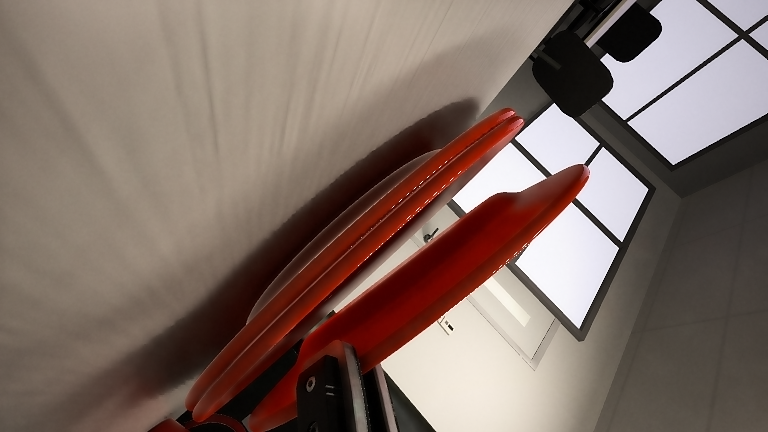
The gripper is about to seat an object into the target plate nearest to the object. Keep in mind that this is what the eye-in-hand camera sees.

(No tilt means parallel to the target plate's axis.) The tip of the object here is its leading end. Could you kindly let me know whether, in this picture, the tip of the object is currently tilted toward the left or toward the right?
The tip is tilted toward the right.
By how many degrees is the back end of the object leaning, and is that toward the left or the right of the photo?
6°, toward the left.
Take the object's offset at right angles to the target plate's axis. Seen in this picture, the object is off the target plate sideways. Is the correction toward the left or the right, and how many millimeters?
Toward the left, 13.3 mm
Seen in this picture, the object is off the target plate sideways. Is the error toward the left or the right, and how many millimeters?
Toward the right, 13.3 mm
